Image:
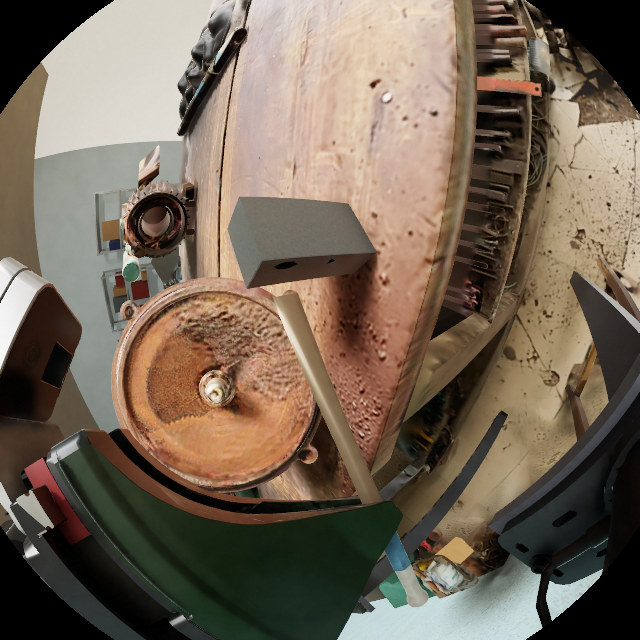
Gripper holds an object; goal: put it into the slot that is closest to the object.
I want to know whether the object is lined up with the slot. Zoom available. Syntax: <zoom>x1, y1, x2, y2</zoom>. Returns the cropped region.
<zoom>220, 240, 380, 400</zoom>
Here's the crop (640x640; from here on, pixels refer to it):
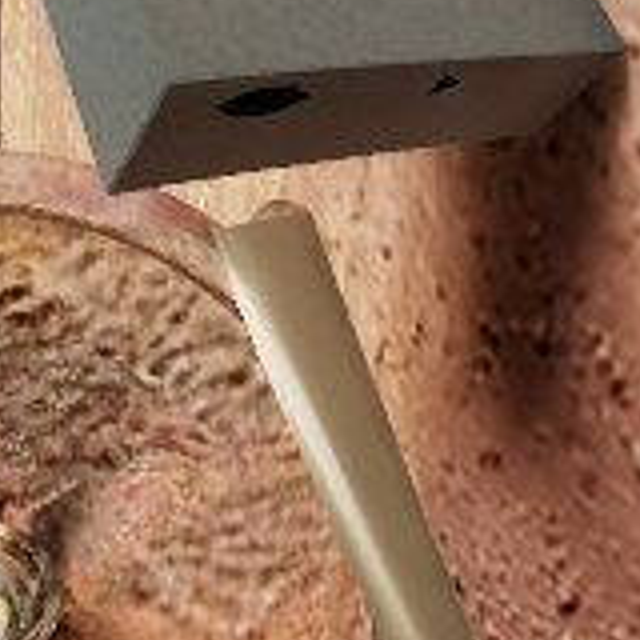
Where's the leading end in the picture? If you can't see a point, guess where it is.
(260, 220)
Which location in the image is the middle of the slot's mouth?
(263, 101)
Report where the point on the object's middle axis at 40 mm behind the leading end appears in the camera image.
(395, 556)
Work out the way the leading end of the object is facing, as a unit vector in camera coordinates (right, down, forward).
[-0.38, -0.90, 0.20]
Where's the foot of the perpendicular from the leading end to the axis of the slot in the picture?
(307, 208)
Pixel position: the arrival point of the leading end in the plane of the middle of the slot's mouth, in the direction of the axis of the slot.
(217, 111)
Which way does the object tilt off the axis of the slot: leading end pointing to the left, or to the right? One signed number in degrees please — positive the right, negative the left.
0
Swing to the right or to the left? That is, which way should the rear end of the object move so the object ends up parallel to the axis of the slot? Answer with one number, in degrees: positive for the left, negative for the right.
0
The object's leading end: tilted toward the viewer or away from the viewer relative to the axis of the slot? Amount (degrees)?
0°
